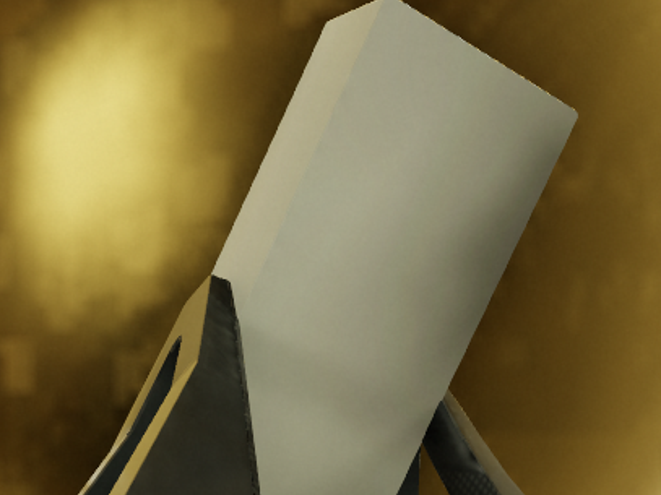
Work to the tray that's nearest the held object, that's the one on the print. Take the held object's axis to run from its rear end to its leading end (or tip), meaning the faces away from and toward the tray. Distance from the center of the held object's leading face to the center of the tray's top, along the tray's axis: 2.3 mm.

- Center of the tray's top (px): (377, 267)
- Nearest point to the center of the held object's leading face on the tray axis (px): (381, 268)
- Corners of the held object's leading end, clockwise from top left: (332, 10), (494, 118), (320, 480), (134, 419)
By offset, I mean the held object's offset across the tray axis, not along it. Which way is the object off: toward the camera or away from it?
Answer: Toward the camera, 15.8 mm.
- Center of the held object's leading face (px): (325, 259)
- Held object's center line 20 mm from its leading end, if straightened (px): (359, 273)
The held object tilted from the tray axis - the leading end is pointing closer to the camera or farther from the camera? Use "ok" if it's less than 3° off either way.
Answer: ok
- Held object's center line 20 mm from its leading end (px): (359, 275)
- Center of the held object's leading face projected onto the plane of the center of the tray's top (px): (322, 257)
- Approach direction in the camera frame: [-0.34, -0.14, 0.93]
